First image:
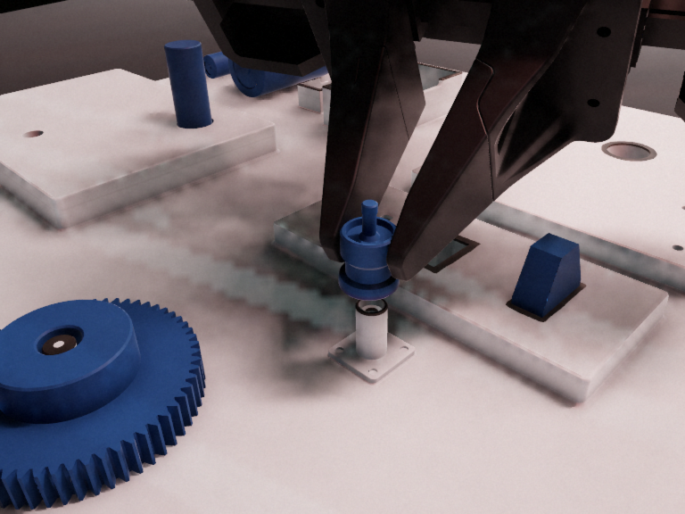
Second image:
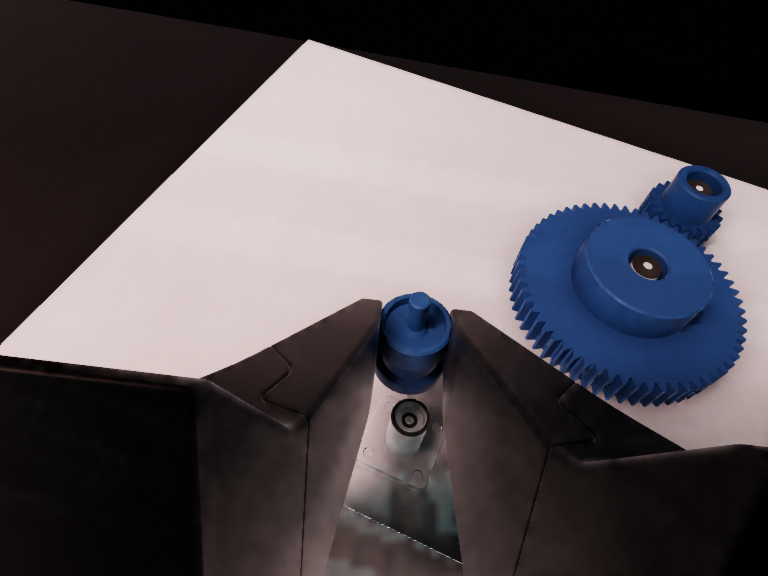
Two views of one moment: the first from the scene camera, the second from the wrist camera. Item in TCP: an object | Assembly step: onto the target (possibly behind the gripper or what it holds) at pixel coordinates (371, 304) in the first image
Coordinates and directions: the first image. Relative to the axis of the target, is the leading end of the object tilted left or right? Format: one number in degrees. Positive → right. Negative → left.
-1

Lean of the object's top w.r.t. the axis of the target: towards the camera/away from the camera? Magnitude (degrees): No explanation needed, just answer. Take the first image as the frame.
3 deg towards

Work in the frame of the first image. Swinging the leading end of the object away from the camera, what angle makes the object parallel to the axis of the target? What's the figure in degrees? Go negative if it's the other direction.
-3

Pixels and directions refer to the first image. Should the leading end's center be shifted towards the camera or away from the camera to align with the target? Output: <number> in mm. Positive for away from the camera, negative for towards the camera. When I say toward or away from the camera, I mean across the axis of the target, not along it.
+7.0
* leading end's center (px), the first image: (368, 283)
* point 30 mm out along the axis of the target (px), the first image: (371, 200)
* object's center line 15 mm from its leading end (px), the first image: (369, 229)
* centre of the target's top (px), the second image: (410, 416)
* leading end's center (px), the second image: (408, 362)
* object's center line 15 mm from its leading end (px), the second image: (416, 321)
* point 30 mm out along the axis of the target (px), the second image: (432, 350)
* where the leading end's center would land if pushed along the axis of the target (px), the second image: (402, 386)
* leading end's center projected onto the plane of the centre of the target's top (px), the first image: (368, 321)
